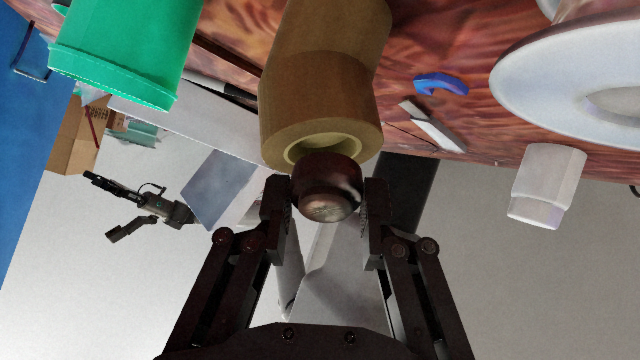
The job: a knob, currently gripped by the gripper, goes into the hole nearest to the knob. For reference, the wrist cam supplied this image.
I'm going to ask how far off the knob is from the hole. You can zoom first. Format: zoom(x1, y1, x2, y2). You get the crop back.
zoom(250, 100, 400, 250)
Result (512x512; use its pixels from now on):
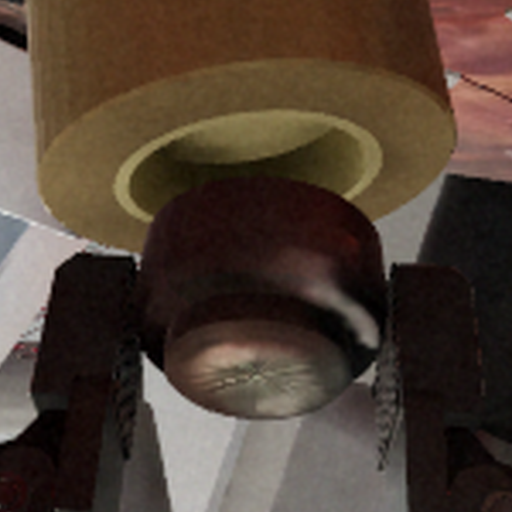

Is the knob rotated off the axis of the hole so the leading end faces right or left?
right

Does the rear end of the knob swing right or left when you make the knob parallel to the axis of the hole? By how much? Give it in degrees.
8.7° right

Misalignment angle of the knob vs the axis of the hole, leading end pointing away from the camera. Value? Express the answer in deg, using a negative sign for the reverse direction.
16.3

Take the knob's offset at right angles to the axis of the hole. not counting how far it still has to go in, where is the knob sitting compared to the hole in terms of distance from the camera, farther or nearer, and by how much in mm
nearer, 4.7 mm

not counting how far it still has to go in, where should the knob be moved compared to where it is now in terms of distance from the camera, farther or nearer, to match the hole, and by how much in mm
farther, 4.7 mm
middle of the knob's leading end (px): (262, 254)
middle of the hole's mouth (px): (248, 179)
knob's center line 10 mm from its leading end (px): (259, 323)
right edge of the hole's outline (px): (368, 162)
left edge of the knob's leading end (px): (145, 256)
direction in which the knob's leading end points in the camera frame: [0.06, -0.81, 0.59]
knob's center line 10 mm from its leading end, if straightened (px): (273, 333)
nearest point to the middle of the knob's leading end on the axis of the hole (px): (261, 268)
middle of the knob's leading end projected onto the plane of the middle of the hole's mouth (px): (250, 162)
